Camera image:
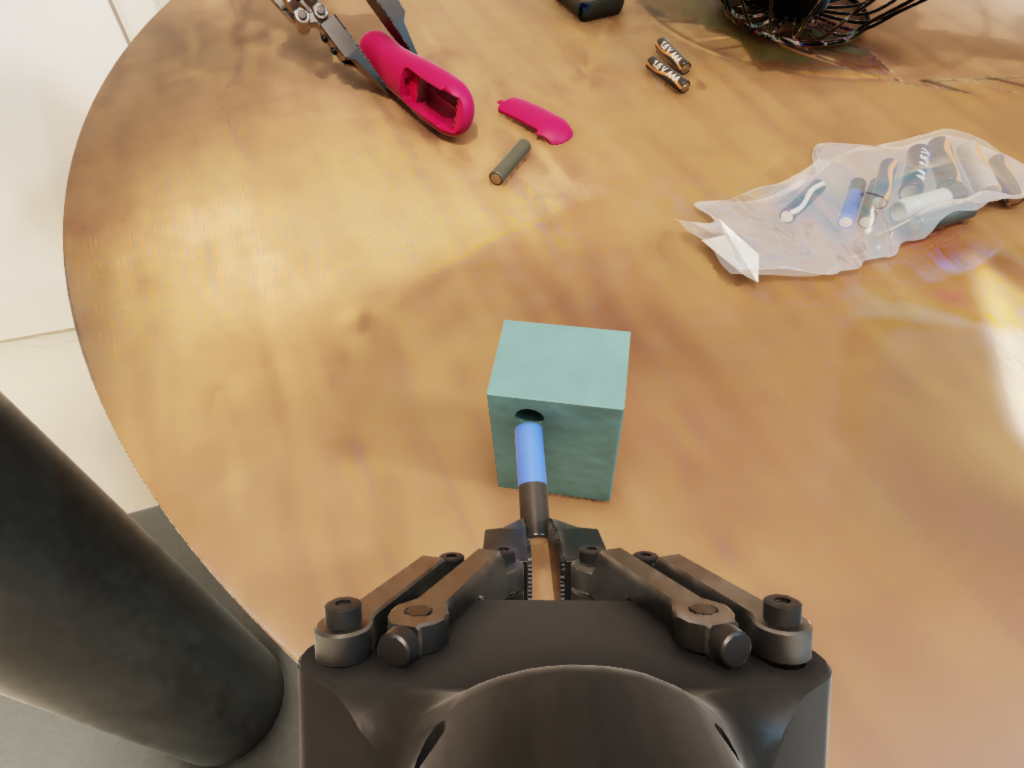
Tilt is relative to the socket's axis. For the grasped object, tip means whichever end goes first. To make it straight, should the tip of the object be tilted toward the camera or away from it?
The tip should be tilted 6° away from the camera.
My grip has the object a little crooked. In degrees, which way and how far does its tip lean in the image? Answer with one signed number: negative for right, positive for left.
13°
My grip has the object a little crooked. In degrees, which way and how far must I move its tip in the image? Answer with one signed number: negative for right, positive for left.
-13°
